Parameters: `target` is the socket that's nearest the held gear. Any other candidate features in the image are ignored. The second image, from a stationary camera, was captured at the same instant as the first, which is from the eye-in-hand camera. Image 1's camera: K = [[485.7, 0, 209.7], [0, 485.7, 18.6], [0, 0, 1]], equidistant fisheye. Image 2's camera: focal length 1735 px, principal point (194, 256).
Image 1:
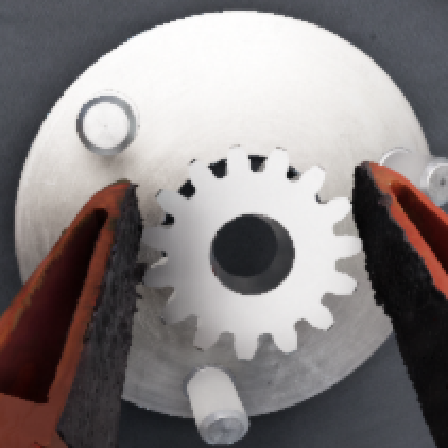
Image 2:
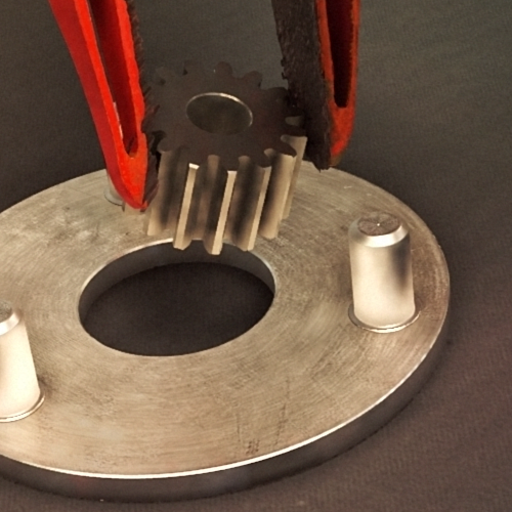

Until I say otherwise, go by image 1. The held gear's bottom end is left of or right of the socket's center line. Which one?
Left

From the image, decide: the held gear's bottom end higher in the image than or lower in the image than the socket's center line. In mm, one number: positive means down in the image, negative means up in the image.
-7

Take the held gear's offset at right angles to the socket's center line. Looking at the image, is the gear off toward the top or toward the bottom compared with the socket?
It's off toward the top of the image.

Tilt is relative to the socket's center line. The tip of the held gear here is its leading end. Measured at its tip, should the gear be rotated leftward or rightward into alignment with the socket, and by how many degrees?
Leftward, 11°

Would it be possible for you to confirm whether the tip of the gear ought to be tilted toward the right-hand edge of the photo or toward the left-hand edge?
It ought to be tilted toward the left-hand edge.

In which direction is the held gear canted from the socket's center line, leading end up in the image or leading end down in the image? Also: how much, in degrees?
14 degrees down
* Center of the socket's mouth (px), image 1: (246, 237)
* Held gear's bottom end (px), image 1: (245, 246)
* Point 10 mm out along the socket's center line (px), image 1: (255, 247)
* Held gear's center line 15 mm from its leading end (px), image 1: (249, 250)
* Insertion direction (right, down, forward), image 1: [-0.17, 0.16, 0.97]
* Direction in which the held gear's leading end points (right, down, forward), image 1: [0.02, 0.39, 0.92]
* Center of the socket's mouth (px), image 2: (176, 294)
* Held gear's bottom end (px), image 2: (202, 196)
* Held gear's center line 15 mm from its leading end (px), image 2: (212, 148)
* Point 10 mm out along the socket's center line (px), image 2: (170, 261)
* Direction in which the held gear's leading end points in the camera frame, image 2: [-0.15, 0.73, 0.66]
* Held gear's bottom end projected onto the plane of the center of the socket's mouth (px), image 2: (216, 297)
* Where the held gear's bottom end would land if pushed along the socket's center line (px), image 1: (220, 217)
